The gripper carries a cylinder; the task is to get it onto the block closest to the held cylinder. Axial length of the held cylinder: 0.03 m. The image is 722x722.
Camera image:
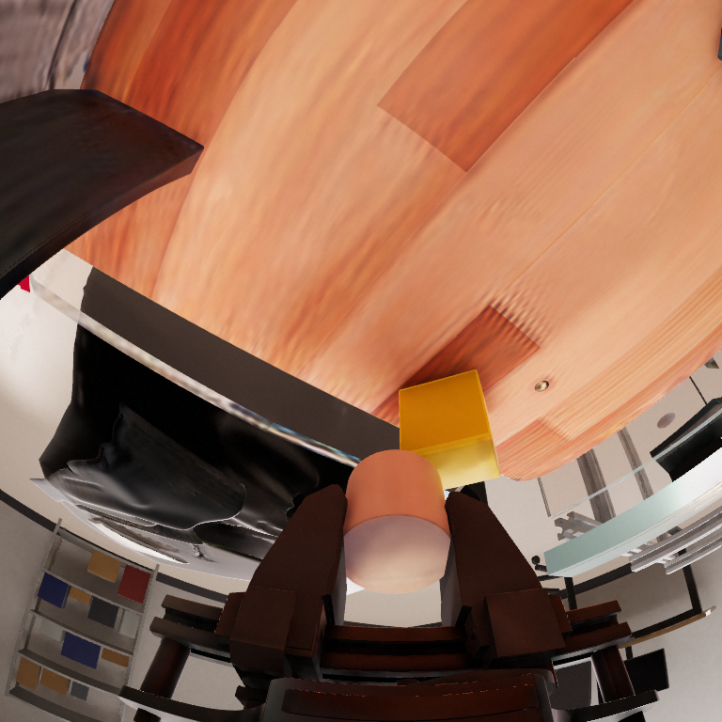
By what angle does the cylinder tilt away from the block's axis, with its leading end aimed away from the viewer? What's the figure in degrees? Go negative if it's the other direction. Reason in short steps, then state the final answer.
If it were straight, the cylinder would be seen about 62° from end-on
It's seen about 36° from end-on
Its rear end leans 62 - 36 = 26° toward the viewer, so its leading end points away from the viewer
Answer: 26
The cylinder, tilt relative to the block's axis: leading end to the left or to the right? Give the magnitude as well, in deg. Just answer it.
Left, 3°
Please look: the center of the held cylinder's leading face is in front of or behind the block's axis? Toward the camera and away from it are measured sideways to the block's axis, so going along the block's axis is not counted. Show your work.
Leading end at (394, 489), block at (454, 469)
Gap along the axis ≈ 8.8 mm
Pushed straight on, it lands at (394, 465)
Its miss has a component of 8.6 px toward the viewer
Scale that way ≈ 1.58 px/mm
Offset = 8.6 / 1.58 = 5.4 mm
Answer: In front
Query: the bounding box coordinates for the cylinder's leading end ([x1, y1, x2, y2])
[347, 448, 441, 524]
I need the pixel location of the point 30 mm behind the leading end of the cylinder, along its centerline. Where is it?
(395, 559)
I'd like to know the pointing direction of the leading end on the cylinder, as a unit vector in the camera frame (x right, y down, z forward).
[0.07, -0.27, 0.96]
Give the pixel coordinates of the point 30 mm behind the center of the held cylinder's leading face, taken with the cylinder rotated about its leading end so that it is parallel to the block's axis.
(393, 583)
